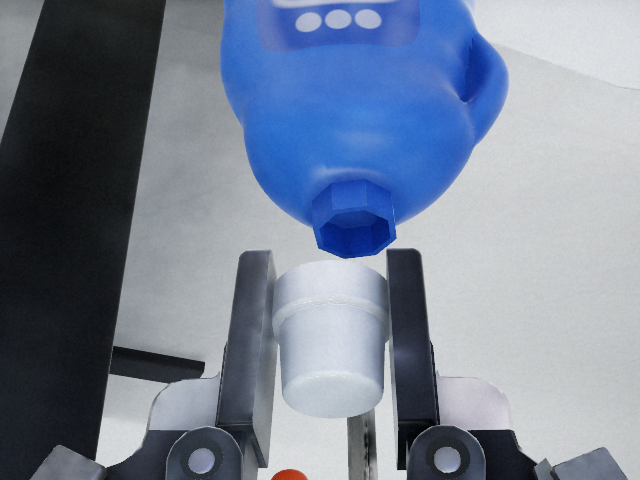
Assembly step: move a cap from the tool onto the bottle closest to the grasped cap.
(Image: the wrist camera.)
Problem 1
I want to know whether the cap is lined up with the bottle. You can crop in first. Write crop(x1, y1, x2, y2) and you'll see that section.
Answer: crop(150, 100, 530, 480)
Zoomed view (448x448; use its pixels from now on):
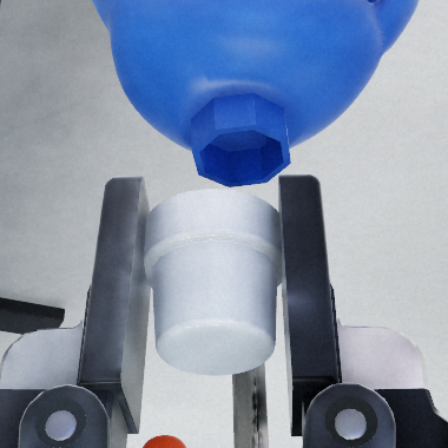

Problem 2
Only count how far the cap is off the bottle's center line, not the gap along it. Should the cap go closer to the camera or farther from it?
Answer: Farther

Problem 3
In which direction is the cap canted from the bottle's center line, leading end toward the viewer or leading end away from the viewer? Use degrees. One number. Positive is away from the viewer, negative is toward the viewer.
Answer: 0.6

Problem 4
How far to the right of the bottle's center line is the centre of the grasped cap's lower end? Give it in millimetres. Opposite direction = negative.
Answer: -5.8

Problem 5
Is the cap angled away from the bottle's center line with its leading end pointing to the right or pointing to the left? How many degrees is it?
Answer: Right, 0.7°
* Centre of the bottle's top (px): [241, 157]
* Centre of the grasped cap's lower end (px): [213, 229]
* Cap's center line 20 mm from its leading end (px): [216, 331]
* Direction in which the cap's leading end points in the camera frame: [-0.01, -0.79, 0.62]
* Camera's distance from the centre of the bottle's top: 17.7 cm
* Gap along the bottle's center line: 20.1 mm
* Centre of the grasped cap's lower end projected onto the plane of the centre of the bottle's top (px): [210, 140]
